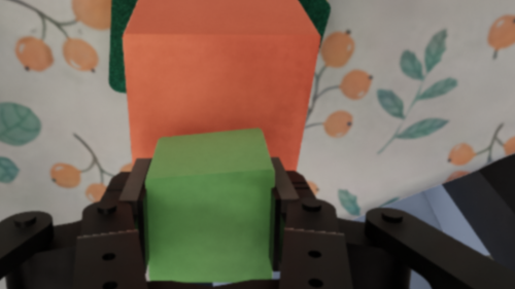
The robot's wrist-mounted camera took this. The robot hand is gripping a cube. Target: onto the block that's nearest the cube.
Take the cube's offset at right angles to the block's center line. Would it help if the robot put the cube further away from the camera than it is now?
No
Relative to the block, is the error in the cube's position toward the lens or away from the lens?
Away from the lens
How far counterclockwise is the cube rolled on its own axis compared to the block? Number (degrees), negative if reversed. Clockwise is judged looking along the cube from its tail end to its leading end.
+0.9
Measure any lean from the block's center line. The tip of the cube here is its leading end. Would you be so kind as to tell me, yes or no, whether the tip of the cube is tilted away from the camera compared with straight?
Yes
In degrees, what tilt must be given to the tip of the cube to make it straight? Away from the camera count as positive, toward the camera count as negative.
-16.1°
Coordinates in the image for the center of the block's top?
[218, 121]
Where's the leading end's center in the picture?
[209, 176]
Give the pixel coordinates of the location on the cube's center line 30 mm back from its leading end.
[211, 214]
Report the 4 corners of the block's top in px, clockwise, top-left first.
[119, 30], [321, 34], [297, 193], [133, 191]
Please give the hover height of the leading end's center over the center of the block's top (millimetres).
16.1 mm
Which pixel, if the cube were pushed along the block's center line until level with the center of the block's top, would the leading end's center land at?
[209, 151]
